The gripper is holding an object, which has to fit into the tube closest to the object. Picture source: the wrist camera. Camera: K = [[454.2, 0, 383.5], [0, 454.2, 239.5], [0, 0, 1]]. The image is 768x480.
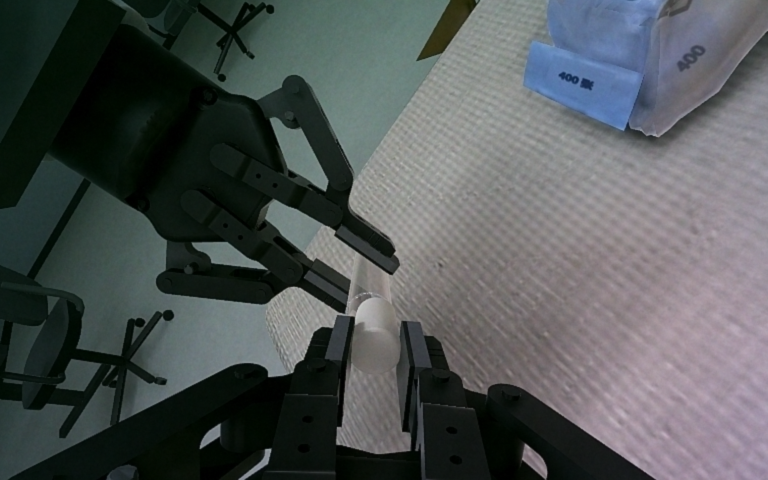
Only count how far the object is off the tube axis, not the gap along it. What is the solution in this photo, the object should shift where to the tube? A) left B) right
A
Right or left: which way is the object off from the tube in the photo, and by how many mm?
Right, 2.9 mm
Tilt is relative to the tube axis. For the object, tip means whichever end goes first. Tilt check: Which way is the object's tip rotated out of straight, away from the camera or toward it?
The tip is rotated 6.8° toward the camera.
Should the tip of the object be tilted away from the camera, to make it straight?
Yes
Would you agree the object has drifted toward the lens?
Yes
